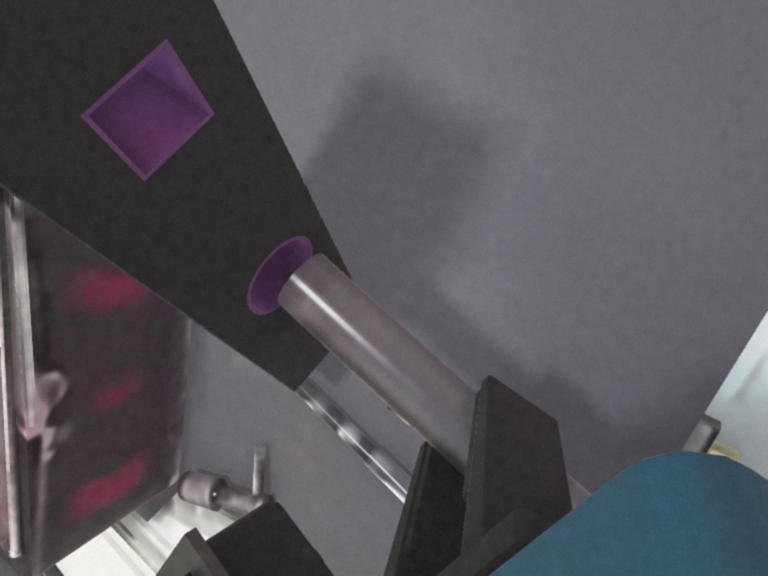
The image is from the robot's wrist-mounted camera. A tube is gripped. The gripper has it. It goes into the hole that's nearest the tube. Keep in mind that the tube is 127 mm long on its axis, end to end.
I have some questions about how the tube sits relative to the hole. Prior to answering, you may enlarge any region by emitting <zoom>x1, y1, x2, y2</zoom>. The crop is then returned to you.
<zoom>200, 160, 540, 500</zoom>
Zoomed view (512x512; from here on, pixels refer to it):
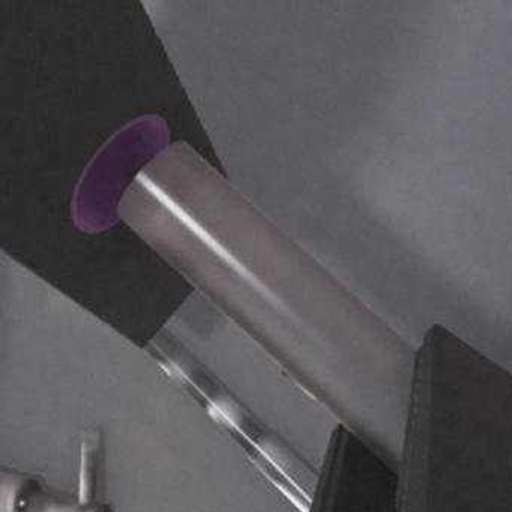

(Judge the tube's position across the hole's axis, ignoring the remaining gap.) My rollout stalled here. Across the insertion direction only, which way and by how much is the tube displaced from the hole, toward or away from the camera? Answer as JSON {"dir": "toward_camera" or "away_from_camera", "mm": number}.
{"dir": "away_from_camera", "mm": 2.7}

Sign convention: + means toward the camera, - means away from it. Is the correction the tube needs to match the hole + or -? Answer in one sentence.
The correction is +.

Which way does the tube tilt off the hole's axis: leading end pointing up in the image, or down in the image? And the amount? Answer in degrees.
up, 4 degrees

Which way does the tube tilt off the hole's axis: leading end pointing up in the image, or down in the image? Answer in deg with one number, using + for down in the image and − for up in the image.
-4

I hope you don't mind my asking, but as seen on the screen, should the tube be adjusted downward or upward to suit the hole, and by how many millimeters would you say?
Downward, 3.0 mm

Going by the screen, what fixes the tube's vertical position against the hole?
Bring it lower

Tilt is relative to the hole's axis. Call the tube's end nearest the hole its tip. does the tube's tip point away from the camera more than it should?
no

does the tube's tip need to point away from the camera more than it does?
yes
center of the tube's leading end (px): (147, 175)
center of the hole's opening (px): (123, 175)
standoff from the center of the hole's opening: 2.7 mm
